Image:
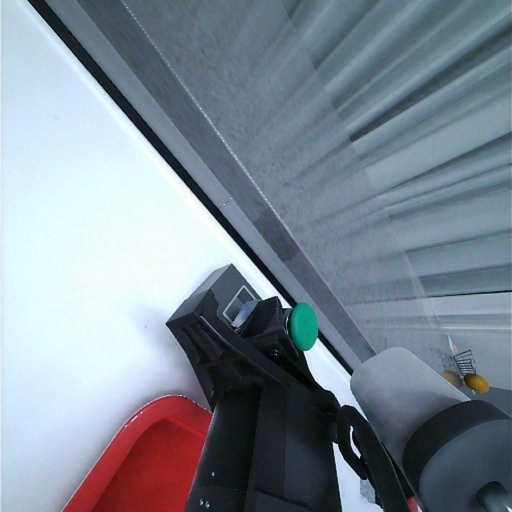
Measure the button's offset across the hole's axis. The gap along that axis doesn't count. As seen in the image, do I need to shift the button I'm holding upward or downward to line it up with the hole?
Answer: upward
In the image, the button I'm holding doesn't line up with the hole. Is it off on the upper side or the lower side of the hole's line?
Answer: lower
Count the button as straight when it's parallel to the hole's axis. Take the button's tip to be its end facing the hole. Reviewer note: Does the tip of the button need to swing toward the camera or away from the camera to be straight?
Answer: The tip needs to swing 4° away from the camera.
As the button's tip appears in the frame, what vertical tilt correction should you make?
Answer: Tip tilted down
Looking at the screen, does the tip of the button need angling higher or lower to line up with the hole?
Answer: Lower
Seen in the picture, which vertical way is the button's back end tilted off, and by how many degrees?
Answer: Down, 4°
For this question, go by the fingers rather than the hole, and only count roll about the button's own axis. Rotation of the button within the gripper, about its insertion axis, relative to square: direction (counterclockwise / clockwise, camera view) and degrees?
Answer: counterclockwise, 6°
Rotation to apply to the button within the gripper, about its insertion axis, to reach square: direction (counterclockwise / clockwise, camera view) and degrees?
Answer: clockwise, 6°
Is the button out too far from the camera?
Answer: No
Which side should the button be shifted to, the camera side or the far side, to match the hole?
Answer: The far side, 2.7 mm.
